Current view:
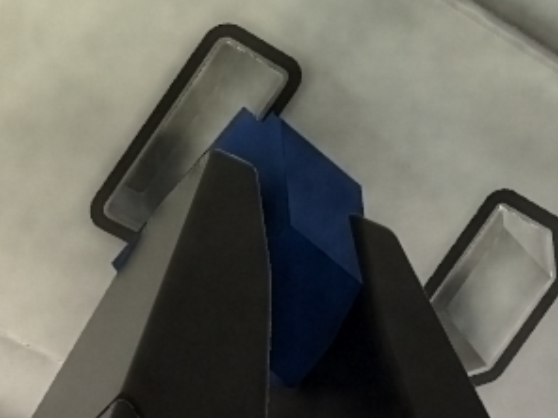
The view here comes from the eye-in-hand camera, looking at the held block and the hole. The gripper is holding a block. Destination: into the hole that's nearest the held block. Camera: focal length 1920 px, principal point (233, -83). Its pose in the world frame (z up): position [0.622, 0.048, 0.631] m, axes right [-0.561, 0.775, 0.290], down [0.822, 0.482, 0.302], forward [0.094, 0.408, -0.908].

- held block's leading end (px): (204, 206)
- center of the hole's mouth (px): (196, 143)
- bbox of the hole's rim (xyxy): [106, 39, 286, 243]
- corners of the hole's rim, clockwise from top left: (223, 39), (286, 76), (170, 243), (106, 210)
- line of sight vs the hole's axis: 29°
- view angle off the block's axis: 23°
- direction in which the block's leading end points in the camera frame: [-0.27, -0.15, 0.95]
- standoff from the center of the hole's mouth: 9.9 mm
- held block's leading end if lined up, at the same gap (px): (226, 188)
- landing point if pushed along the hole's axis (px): (175, 160)
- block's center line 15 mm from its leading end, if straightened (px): (255, 287)
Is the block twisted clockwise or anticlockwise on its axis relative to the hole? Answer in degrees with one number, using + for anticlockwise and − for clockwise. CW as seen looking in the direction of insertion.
-9
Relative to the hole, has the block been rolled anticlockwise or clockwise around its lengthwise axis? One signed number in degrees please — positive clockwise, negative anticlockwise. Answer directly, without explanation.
9
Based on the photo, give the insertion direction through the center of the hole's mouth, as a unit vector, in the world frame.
[0.00, 0.00, -1.00]
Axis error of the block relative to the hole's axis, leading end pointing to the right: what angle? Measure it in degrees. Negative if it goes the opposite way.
1
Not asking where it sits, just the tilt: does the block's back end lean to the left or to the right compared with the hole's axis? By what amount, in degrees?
1° left
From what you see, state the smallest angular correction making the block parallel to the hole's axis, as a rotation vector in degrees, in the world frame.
[-6, 7, 0]
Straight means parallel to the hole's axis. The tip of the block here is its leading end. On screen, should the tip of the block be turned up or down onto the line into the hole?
up
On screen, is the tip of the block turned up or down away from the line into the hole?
down
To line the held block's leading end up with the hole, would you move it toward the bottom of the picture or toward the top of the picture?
up
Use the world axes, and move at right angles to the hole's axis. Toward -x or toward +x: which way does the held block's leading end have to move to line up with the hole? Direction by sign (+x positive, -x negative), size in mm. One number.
-2.4
